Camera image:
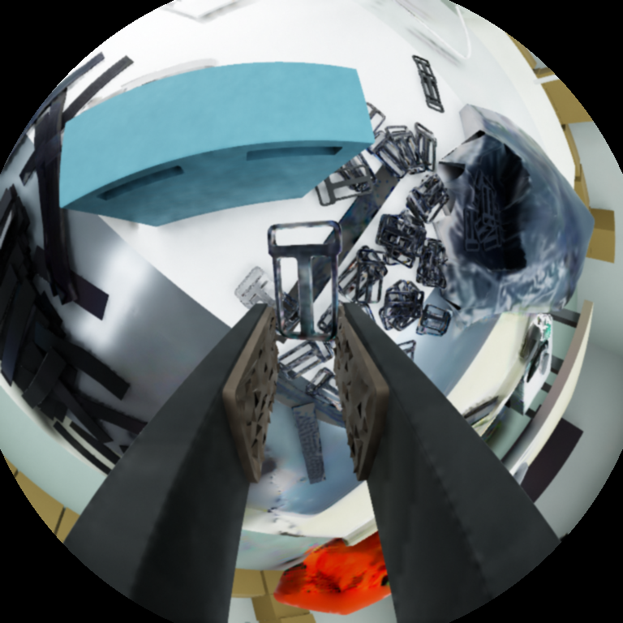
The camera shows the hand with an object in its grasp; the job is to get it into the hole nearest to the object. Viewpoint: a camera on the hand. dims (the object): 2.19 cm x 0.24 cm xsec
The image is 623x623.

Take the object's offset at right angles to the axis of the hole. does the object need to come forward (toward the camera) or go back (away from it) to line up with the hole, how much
forward, 3.2 mm

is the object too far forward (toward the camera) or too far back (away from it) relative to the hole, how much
too far back, 3.2 mm

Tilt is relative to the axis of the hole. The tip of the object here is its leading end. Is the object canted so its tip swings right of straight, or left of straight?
Right

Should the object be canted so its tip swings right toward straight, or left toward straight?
Left

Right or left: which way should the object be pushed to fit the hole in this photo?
It should be pushed to the right.
